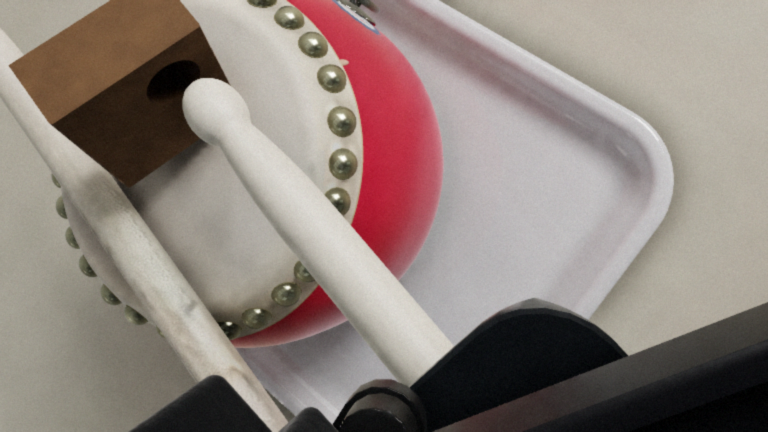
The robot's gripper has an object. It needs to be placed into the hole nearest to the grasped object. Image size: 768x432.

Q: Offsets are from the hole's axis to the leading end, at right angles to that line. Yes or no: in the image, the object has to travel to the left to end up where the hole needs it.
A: Yes
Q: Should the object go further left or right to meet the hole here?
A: left
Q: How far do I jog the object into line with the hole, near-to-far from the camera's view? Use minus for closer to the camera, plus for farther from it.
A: +3.5 mm
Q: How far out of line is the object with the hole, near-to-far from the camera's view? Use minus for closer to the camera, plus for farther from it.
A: -3.5 mm
